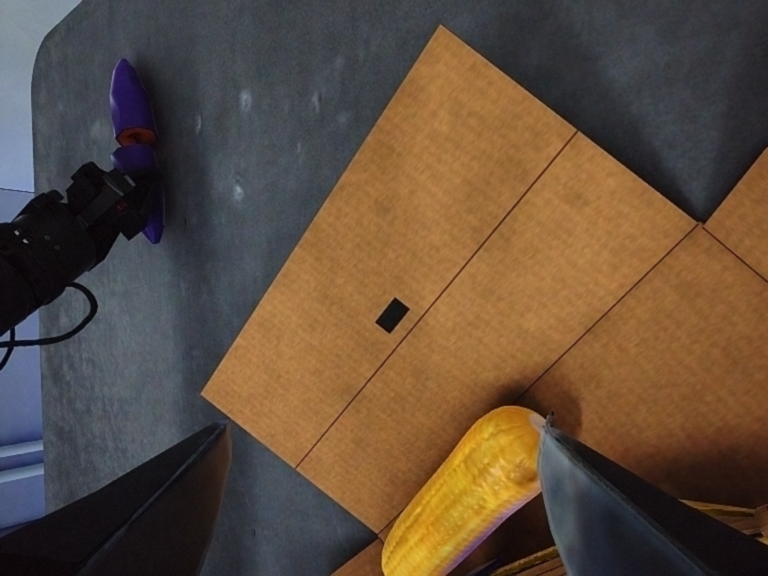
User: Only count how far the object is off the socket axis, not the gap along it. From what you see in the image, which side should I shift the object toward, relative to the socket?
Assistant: The right
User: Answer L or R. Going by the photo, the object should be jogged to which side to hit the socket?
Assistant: R
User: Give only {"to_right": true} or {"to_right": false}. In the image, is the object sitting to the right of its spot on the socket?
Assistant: {"to_right": false}
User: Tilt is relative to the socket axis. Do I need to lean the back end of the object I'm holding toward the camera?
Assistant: Yes.
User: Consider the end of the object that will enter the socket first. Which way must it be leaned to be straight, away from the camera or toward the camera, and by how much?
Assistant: Away from the camera, 5.0°
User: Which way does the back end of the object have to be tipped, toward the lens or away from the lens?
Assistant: Toward the lens
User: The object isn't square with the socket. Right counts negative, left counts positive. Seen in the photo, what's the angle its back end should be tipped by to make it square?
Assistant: 3.5°
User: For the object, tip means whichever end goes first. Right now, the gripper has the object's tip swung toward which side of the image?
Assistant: Left
